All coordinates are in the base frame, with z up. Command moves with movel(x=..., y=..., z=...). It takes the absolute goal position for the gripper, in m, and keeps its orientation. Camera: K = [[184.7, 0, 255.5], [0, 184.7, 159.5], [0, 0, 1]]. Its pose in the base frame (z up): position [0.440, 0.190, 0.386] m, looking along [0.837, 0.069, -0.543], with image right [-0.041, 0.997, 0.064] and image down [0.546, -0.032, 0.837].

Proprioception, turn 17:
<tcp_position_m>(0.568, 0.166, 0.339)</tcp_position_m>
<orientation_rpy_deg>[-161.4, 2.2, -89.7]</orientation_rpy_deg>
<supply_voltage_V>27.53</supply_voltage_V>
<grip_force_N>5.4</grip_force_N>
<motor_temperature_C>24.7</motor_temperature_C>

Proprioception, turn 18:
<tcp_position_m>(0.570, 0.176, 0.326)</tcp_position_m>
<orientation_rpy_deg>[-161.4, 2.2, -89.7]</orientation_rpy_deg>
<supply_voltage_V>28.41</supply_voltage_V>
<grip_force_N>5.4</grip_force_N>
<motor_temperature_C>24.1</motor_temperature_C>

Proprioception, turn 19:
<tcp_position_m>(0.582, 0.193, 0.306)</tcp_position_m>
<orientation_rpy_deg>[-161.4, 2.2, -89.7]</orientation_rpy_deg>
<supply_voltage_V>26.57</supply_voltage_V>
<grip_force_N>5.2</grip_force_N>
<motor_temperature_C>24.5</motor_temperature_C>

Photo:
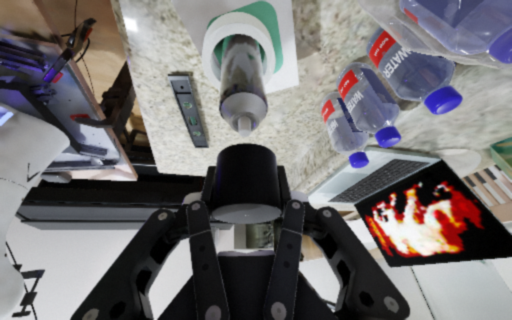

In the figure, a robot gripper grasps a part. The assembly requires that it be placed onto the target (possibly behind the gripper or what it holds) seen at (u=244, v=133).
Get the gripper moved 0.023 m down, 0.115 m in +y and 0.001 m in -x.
movel(x=0.581, y=0.308, z=0.283)
